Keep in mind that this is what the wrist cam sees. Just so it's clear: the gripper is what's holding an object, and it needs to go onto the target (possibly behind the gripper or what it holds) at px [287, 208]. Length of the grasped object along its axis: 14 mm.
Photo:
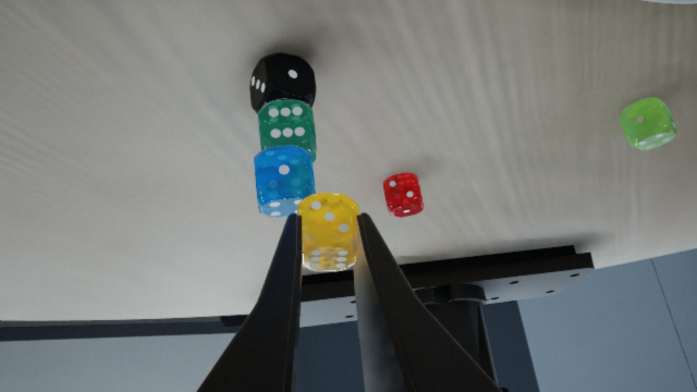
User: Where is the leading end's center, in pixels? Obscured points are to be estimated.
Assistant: (326, 207)
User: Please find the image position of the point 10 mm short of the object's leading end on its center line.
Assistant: (328, 243)
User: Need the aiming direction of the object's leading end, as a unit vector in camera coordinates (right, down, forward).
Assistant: [-0.05, -0.83, 0.56]
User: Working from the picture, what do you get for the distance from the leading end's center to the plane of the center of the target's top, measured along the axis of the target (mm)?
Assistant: 2 mm
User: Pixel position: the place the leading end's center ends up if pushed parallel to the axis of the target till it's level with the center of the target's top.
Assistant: (325, 198)
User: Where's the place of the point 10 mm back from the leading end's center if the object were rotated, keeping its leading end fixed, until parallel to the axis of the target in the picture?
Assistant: (332, 246)
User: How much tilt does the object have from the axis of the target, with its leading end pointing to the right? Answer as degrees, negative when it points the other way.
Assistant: 5
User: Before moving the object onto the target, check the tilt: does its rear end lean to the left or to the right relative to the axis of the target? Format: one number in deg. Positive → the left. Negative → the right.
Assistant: 5
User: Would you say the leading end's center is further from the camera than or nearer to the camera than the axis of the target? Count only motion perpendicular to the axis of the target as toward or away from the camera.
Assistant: Nearer
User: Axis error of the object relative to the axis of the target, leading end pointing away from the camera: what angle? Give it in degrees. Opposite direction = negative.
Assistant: 11
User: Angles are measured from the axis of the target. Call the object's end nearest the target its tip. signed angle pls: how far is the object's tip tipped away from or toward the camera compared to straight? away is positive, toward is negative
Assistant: +11°
